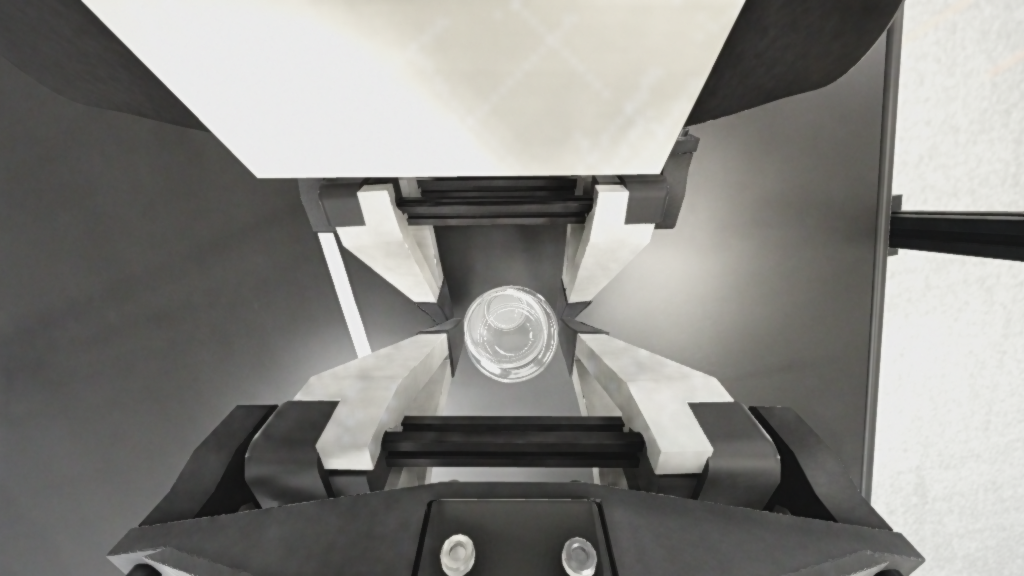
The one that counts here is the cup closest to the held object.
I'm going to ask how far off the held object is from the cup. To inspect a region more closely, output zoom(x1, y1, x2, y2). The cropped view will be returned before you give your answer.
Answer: zoom(440, 250, 600, 410)
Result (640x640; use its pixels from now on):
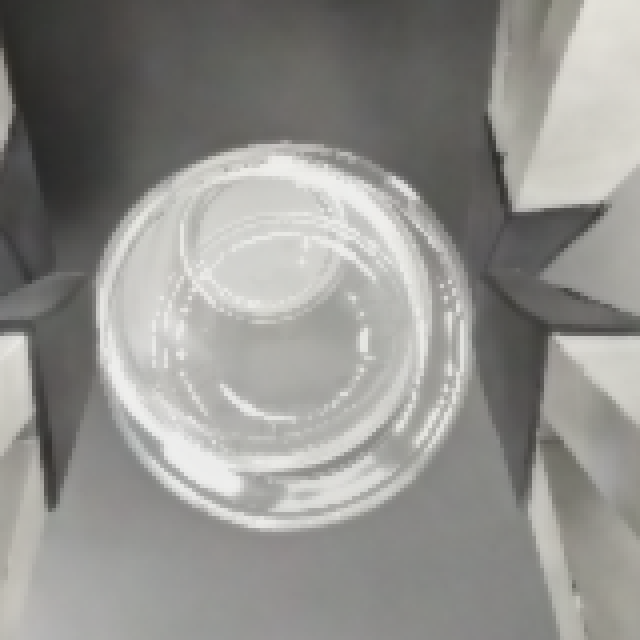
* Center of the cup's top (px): (262, 319)
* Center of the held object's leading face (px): (285, 335)
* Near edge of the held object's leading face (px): (284, 141)
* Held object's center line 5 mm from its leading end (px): (285, 341)
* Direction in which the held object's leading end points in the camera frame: [0.00, -0.01, 1.00]
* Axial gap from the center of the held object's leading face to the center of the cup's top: 5.7 mm
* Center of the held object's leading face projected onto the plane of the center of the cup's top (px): (285, 319)
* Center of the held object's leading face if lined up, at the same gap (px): (262, 335)
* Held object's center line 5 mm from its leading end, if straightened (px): (286, 350)
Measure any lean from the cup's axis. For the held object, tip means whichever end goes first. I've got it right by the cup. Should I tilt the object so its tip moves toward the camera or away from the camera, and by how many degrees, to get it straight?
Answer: Tip toward the camera, 13°
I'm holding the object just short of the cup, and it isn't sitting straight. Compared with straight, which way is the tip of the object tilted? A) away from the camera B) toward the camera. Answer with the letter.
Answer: A
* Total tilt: 13°
